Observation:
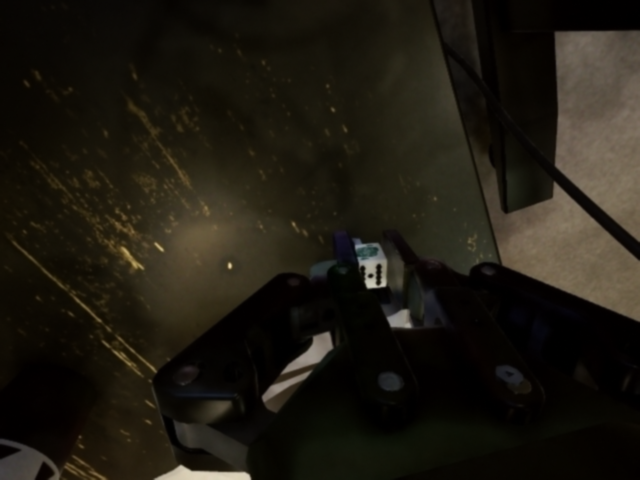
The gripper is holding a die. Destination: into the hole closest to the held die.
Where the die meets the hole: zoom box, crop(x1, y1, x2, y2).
crop(310, 230, 410, 330)
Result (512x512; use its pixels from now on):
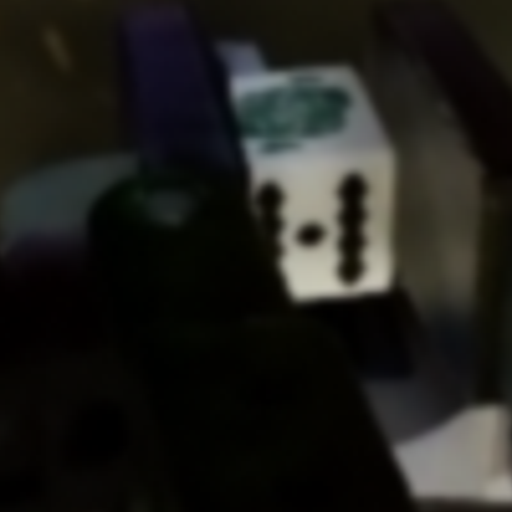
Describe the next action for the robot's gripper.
Roll the die 4 degrees clockwise, as seen from its tail end. Then guide it straight in.
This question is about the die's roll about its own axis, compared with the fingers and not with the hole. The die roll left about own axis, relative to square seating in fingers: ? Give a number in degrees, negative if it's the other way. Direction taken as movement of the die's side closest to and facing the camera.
-3
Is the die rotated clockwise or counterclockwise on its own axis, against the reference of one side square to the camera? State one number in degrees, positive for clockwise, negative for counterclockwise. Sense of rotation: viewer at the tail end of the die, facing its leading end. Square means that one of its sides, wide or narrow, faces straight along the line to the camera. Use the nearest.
-14
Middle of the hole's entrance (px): (290, 315)
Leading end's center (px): (290, 252)
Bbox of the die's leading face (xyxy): [193, 195, 394, 313]
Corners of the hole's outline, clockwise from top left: (194, 265), (360, 258), (395, 368), (214, 377)
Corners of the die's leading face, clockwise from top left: (193, 211), (350, 195), (394, 295), (224, 313)
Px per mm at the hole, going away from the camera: 6.4
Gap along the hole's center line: 7.5 mm
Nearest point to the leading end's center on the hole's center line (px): (294, 253)
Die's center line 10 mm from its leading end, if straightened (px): (295, 165)
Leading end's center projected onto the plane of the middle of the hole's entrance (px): (287, 314)
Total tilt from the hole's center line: 1 degree
